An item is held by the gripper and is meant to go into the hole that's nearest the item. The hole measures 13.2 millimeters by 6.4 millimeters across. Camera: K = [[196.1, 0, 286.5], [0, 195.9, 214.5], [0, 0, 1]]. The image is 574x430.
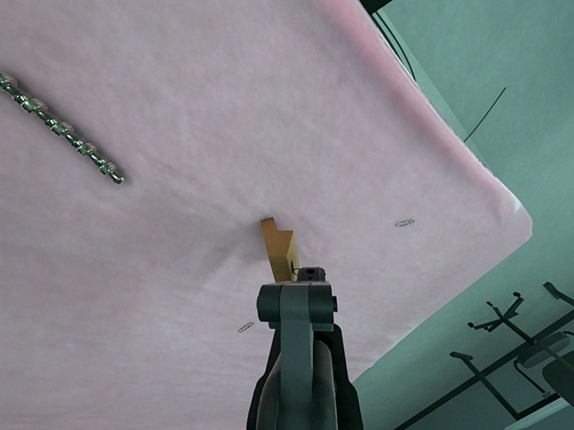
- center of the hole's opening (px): (292, 267)
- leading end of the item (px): (293, 271)
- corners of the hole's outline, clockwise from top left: (291, 259), (294, 269), (292, 275), (290, 264)
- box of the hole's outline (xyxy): [290, 259, 294, 275]
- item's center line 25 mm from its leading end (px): (321, 273)
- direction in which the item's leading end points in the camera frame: [-0.97, 0.03, 0.25]
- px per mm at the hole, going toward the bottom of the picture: 1.2
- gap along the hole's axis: 1.1 mm
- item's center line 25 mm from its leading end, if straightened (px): (321, 272)
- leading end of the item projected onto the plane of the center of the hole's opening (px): (291, 271)
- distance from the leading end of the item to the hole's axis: 4.2 mm
